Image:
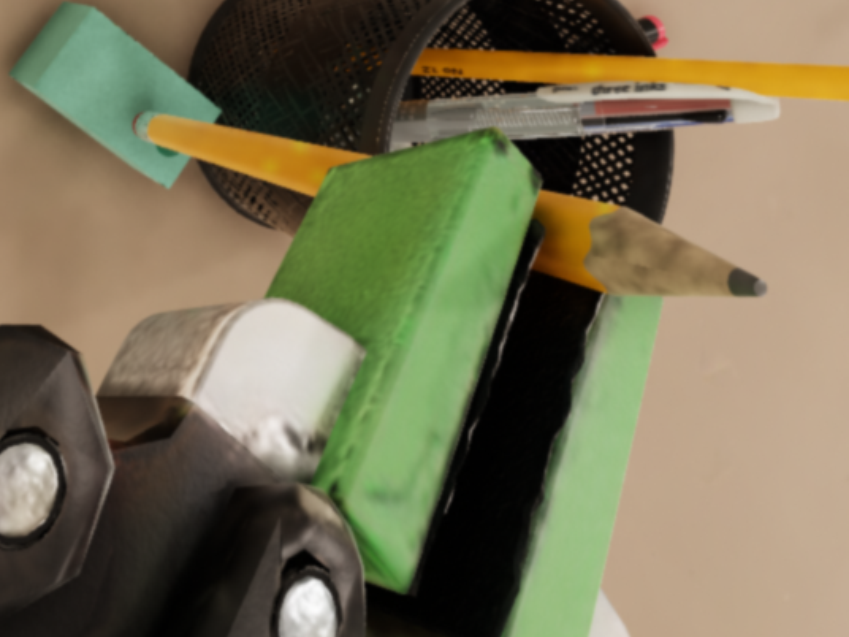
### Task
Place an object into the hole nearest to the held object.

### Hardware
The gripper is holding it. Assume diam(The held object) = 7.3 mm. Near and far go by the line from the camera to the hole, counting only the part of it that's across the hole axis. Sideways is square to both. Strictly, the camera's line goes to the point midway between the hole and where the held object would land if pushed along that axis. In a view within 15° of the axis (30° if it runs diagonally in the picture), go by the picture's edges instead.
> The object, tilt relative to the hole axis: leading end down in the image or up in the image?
down

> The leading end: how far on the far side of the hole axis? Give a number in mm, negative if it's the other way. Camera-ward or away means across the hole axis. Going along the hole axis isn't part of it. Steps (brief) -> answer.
Leading end at (144,125), hole at (170,140)
Gap along the axis ≈ 2.1 mm
Pushed straight in, it lands at (141,123)
Its miss has a component of 33.5 px towards the camera
Scale that way ≈ 3.55 px/mm
Offset = 33.5 / 3.55 = 9.4 mm
=> -9.4

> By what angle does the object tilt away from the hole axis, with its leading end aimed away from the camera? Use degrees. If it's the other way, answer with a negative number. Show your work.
If it were straight, the object would be seen about 23° from end-on
It's seen about 14° from end-on
Its back end leans 23 - 14 = 9° towards the camera, so its leading end points away from the camera
=> +9
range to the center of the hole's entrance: 25.2 cm
